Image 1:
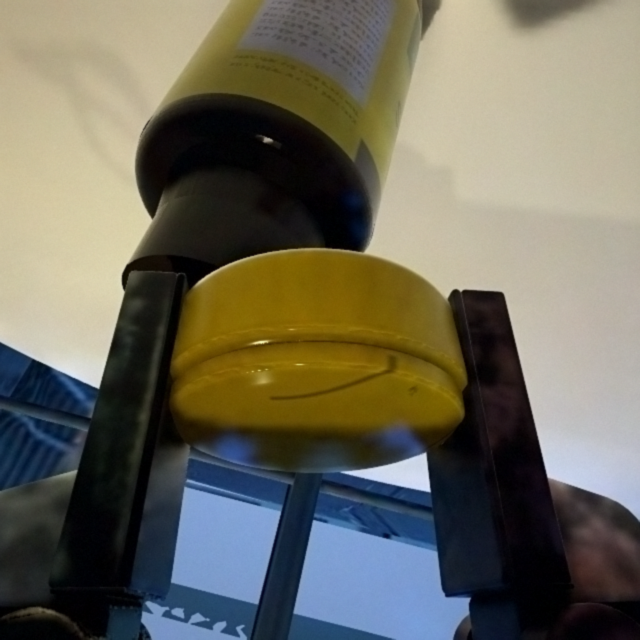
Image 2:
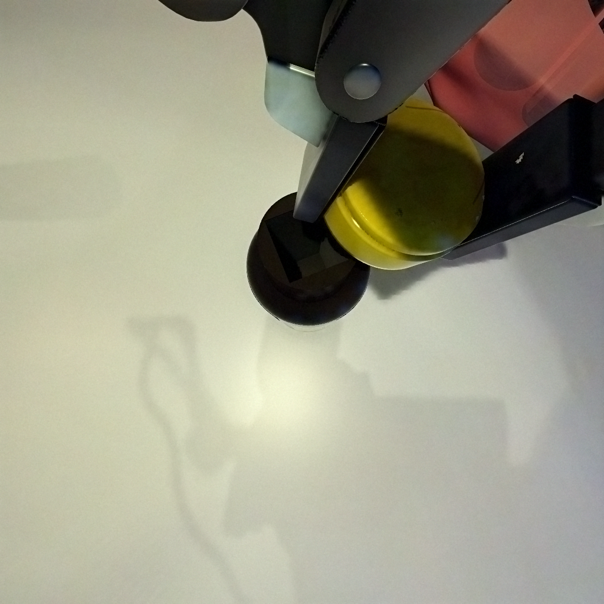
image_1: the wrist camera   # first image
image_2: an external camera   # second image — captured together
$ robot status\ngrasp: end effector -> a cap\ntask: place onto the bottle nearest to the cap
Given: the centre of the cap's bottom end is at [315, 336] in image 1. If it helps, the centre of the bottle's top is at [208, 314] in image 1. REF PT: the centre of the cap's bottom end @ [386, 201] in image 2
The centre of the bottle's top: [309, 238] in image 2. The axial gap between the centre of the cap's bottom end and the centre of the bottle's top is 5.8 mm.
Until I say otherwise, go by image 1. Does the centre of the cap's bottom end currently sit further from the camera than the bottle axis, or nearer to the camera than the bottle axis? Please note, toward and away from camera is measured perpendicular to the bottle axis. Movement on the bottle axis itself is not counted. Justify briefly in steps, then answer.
Image 1: leading end at [315, 336], bottle at [208, 314]
Image 2: leading end at [386, 201], bottle at [309, 238]
Let g be the gap along the axis, d the offset away from image 1's camera, and s the offset to the right in image 1
s ≈ 17.4 mm
In image 1 it looks -3.0 mm out along the axis: 0.89 g + 0.46 d - 0.05 s = -3.0
In image 2 it looks 11.3 mm out along the axis: 0.36 g - 0.89 d - 0.28 s = 11.3
Solving: g = 5.8 mm, d = -15.8 mm
Answer: Nearer
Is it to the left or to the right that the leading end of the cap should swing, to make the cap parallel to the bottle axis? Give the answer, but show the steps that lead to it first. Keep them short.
Leading end at [315, 336]
10 mm back along its center line: [315, 398]
If it were straight, that would be at [298, 397]
The difference has a component of 16.1 px to the right
At about 7.17 px/mm, that's 16.1 / 7.17 = 2.2 mm
Its back end leans asin(2.2 / 10) = 13° that way, so its leading end points to the left
Answer: Right
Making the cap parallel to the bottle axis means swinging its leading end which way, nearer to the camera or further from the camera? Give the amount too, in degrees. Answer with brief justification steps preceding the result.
Leading end at [315, 336]
10 mm back along its center line: [315, 398]
If it were straight, that would be at [298, 397]
The difference has a component of 2.0 px nearer to the camera
At about 2.92 px/mm, that's 2.0 / 2.92 = 0.7 mm
Its back end leans asin(0.7 / 10) = 4° that way, so its leading end points further from the camera
Answer: 4° nearer
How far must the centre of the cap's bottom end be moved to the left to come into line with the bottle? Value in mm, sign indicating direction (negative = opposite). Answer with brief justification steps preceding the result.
Leading end at [315, 336], bottle at [208, 314]
Gap along the axis ≈ 5.8 mm
Pushed straight on, it lands at [324, 304]
Its miss has a component of 105.4 px to the right
Scale that way ≈ 6.05 px/mm
Offset = 105.4 / 6.05 = 17.4 mm
Answer: 17.4
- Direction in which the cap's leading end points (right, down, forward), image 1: [0.00, -0.85, 0.53]
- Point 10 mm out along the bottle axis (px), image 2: [310, 224]
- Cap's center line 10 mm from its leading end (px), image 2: [407, 182]
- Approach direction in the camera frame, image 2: [0.01, 0.14, 0.99]
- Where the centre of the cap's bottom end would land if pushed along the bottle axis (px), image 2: [380, 210]
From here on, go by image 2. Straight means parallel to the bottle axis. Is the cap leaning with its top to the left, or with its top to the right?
Top to the right
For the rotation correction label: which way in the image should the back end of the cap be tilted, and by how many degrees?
Left, 13°
